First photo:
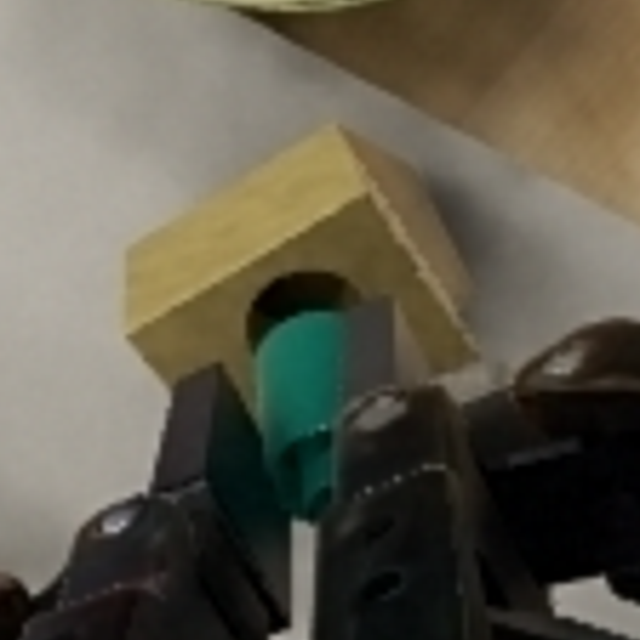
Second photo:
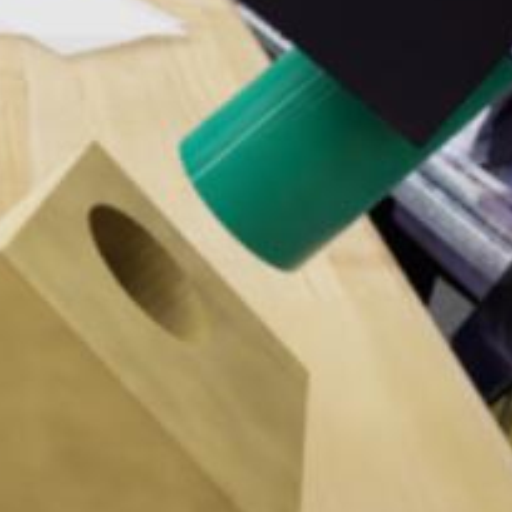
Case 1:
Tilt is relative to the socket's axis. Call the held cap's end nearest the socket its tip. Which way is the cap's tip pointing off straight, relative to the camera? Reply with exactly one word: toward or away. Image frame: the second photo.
away

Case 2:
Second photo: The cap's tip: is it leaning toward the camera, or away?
away

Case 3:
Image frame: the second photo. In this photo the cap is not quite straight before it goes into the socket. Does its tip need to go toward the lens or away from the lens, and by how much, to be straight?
Toward the lens, 3.7°
